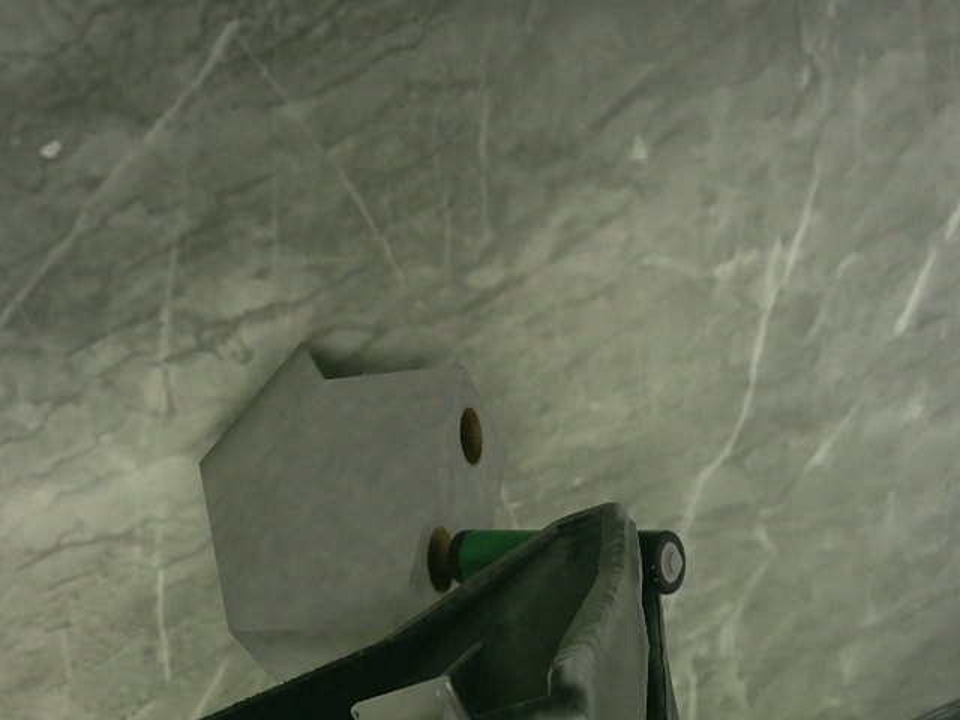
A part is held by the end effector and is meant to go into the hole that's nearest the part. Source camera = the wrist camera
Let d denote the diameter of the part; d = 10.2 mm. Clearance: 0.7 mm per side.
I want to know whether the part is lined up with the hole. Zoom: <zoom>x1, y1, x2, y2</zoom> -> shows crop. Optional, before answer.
<zoom>410, 480, 560, 630</zoom>
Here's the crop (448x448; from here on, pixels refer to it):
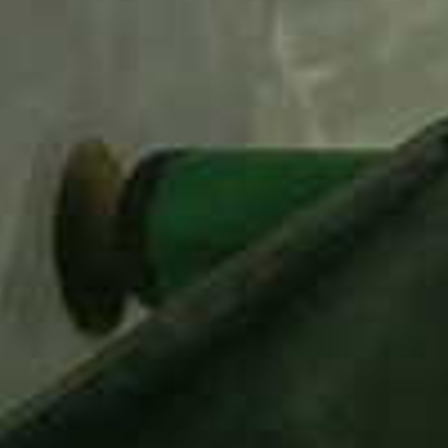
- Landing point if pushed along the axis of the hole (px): [92, 234]
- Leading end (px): [159, 231]
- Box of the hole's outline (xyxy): [55, 146, 132, 338]
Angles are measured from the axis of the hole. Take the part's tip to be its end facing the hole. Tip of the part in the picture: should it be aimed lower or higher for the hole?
lower
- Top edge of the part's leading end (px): [159, 147]
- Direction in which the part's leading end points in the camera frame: [-0.77, 0.09, 0.63]
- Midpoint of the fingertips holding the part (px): [431, 276]
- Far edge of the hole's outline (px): [132, 240]
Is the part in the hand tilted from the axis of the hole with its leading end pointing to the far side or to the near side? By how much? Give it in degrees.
Far side, 17°
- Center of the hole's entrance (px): [95, 242]
